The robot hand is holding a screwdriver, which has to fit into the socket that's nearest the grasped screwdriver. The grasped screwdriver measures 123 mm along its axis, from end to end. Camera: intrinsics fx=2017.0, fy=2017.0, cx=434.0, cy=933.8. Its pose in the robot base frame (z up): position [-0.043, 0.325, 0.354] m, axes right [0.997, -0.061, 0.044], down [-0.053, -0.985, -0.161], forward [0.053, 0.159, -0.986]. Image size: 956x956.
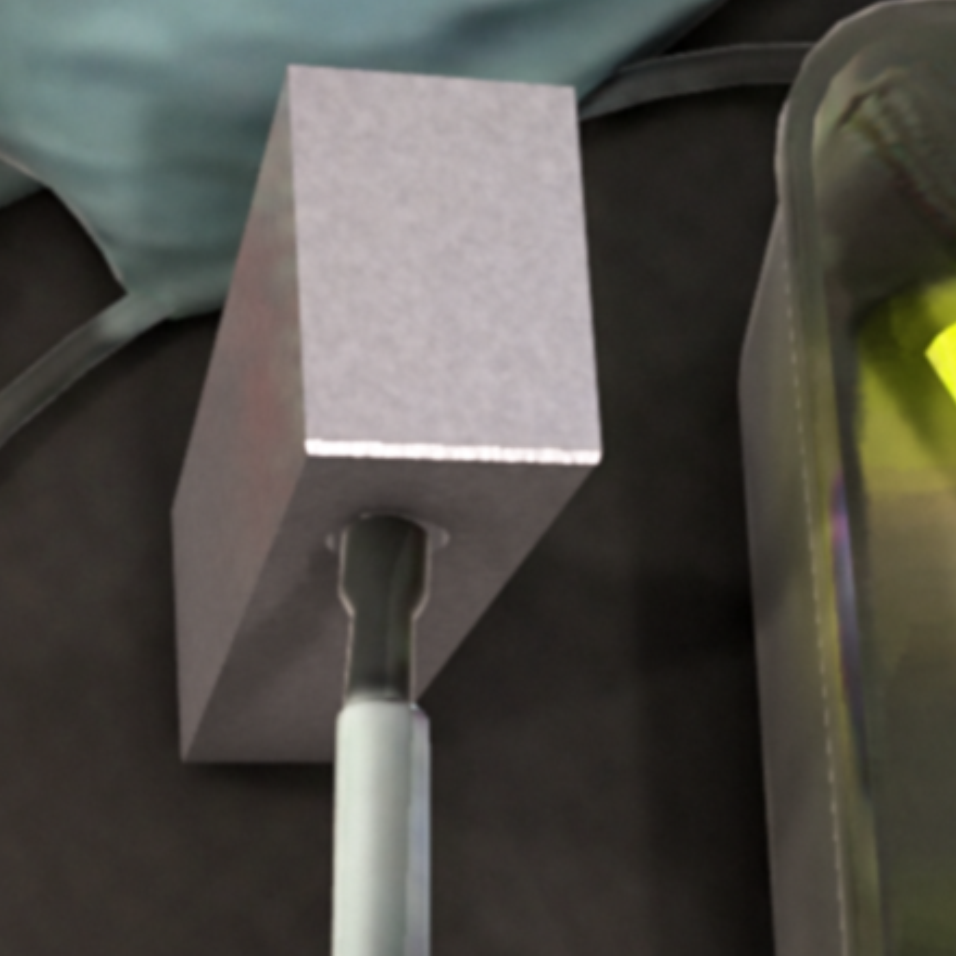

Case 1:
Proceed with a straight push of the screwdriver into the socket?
No. Swing the screwdriver's tail end 3 degrees to the right and 12 degrees away from the viewer, pivoting on its leading end. Shift the screwdriver 4 mm away from the viewer. Then guide it straight in.
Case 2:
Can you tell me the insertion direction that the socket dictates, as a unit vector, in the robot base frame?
[0.00, 1.00, 0.00]
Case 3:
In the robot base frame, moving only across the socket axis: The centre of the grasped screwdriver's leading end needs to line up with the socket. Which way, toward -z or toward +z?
-z
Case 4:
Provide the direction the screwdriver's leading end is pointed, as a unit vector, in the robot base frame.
[0.07, 0.98, -0.20]
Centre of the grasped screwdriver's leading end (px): (386, 531)
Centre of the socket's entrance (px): (387, 540)
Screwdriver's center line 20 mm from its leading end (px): (383, 798)
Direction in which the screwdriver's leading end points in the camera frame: [0.00, -0.93, 0.36]
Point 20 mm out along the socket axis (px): (402, 817)
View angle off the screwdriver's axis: 58 degrees
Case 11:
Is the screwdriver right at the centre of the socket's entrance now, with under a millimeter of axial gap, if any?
Yes
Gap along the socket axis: 1 mm
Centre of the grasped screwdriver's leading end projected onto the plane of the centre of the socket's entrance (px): (385, 518)
